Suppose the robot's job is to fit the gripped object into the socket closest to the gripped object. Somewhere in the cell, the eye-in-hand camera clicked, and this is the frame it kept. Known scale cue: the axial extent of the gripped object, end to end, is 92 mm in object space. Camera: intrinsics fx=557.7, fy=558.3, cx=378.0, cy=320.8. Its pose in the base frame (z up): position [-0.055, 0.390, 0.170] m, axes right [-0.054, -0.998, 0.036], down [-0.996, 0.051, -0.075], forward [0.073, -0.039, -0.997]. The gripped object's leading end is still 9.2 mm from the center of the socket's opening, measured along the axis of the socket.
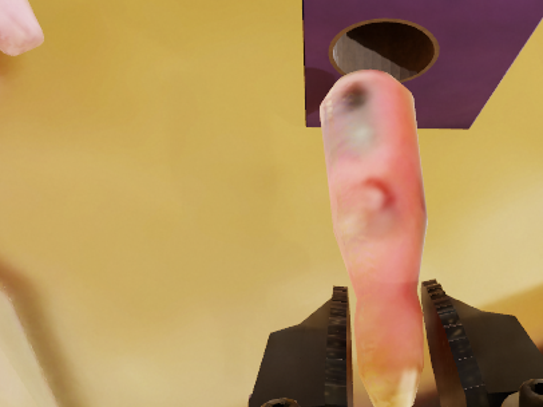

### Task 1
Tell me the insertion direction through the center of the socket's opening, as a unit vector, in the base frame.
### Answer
[1.00, -0.02, 0.00]
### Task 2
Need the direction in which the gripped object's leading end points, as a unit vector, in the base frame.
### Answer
[1.00, 0.04, -0.02]
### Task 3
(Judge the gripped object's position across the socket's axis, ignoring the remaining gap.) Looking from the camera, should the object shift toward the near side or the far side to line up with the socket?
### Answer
Far side
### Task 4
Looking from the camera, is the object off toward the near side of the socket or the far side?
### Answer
Near side
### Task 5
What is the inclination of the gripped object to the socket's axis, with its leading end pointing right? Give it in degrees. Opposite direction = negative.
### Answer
-4
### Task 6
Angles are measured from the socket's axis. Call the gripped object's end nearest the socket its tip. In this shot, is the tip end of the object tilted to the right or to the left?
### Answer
It's tilted to the left.
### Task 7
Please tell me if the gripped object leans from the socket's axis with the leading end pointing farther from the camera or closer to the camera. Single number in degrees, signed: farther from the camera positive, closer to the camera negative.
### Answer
1
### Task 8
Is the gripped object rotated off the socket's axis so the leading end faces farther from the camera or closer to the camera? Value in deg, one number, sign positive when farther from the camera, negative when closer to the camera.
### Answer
1
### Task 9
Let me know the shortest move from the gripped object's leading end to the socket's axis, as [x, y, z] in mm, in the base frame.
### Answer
[-0.1, -4.9, -2.5]
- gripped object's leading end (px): (365, 87)
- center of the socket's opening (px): (384, 54)
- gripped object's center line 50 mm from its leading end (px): (386, 303)
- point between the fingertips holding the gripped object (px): (384, 303)
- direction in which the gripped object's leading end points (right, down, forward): [-0.10, -0.99, 0.09]
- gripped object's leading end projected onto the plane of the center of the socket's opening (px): (363, 49)
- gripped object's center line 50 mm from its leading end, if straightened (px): (372, 304)
